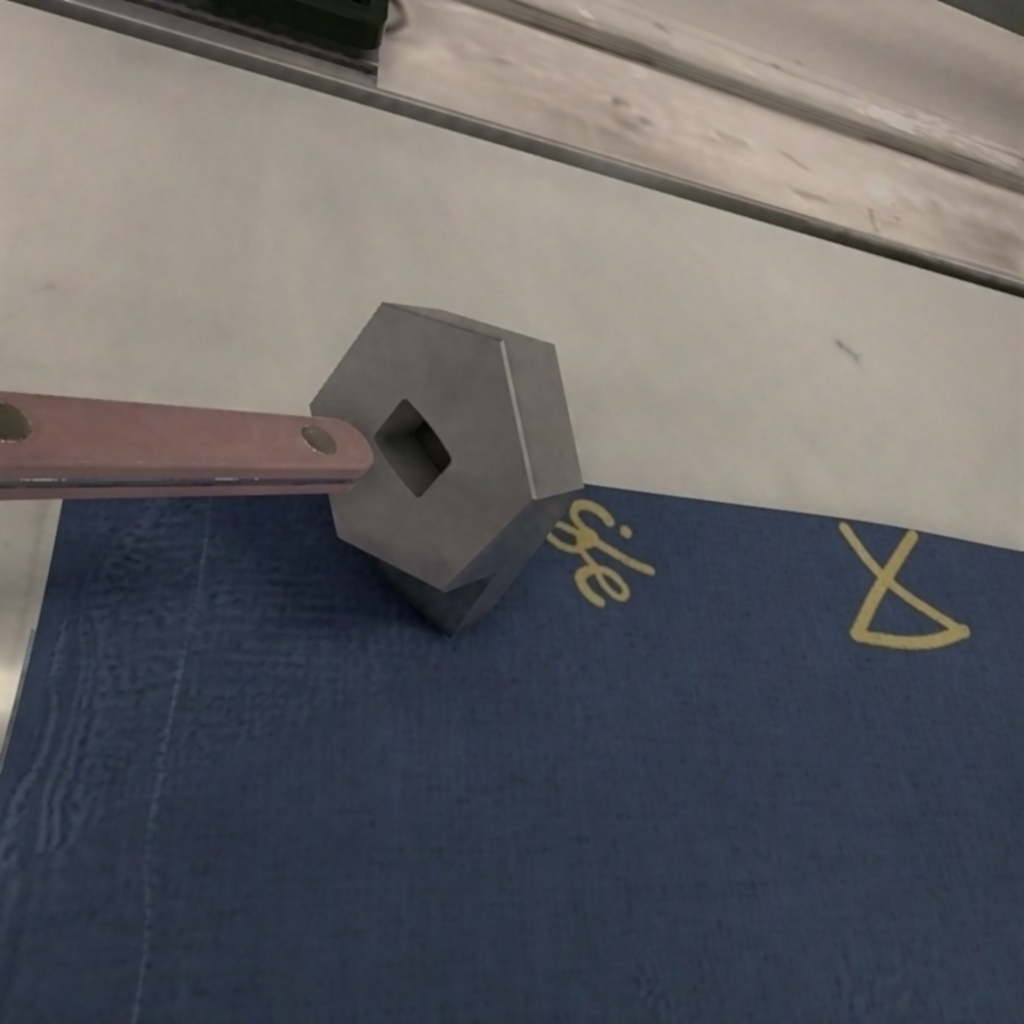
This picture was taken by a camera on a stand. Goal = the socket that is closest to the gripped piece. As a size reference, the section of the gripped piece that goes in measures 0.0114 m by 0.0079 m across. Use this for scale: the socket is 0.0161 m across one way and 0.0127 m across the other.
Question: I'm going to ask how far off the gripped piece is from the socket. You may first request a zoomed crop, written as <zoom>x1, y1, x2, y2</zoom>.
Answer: <zoom>100, 280, 500, 680</zoom>
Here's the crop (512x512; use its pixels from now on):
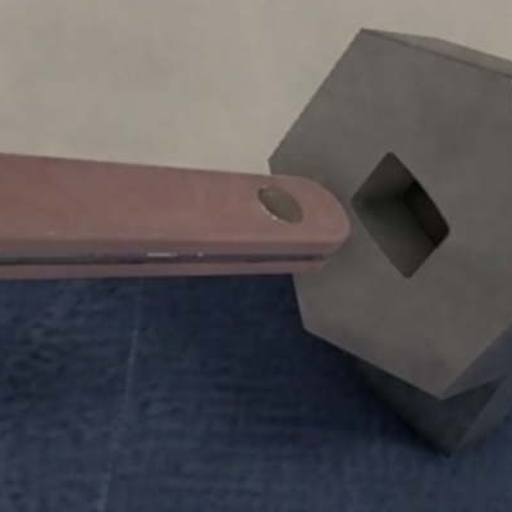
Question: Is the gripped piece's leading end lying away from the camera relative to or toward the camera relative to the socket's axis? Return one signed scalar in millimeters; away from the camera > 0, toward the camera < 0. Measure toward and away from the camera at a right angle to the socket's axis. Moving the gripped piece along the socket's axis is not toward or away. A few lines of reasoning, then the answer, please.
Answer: Leading end at (330, 225), socket at (398, 215)
Gap along the axis ≈ 14.1 mm
Pushed straight in, it lands at (395, 218)
Its miss has a component of 3.5 px away from the camera
Scale that way ≈ 5.22 px/mm
Offset = 3.5 / 5.22 = 0.7 mm
Answer: 0.7
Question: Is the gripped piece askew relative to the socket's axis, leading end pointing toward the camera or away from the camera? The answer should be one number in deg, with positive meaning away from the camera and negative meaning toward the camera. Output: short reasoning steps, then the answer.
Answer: Leading end at (330, 225)
30 mm back along its center line: (137, 220)
If it were straight, that would be at (148, 246)
The difference has a component of 8.8 px away from the camera
At about 5.7 px/mm, that's 8.8 / 5.7 = 1.5 mm
Its rear end leans asin(1.5 / 30) = 3° that way, so its leading end points toward the camera
Answer: -3
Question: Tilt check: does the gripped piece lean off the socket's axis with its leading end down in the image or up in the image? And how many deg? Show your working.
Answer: Leading end at (330, 225)
30 mm back along its center line: (137, 220)
If it were straight, that would be at (148, 246)
The difference has a component of 27.8 px up in the image
At about 8.87 px/mm, that's 27.8 / 8.87 = 3.1 mm
Its rear end leans asin(3.1 / 30) = 6° that way, so its leading end points down in the image
Answer: Down, 6 degrees
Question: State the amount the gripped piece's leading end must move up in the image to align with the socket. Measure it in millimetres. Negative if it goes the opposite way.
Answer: 0.3
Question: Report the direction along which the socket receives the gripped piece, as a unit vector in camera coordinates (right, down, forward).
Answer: [0.52, -0.14, 0.84]
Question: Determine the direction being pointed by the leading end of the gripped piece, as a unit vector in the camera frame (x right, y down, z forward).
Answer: [0.58, -0.04, 0.82]
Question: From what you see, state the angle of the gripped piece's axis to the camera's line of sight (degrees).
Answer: 46 degrees
